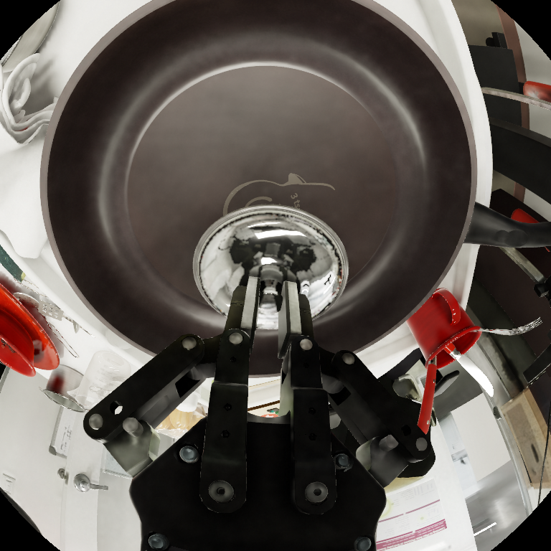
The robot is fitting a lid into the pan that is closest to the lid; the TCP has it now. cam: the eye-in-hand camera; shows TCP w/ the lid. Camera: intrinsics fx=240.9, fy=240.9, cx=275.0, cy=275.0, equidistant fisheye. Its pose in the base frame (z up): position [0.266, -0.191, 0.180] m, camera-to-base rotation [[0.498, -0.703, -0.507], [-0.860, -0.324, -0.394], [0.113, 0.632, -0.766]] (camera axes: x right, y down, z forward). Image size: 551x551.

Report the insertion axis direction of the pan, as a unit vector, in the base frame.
[0.00, 0.00, -1.00]
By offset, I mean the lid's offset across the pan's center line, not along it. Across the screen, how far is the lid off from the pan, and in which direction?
5.2 mm to the left
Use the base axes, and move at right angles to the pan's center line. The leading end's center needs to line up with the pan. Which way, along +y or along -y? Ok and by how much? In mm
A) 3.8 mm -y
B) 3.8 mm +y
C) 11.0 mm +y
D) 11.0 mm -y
B
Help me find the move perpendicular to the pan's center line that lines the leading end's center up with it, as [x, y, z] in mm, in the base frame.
[13.5, 3.8, 0.0]
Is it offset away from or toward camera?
Away
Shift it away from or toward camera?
Toward
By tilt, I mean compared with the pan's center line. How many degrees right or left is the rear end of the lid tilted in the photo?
7° left.
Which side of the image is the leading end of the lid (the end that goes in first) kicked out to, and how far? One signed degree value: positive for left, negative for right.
-7°
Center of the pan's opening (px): [274, 252]
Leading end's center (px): [270, 277]
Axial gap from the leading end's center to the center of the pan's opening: 6.8 mm
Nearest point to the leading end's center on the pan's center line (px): [275, 258]
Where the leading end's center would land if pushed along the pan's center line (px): [269, 270]
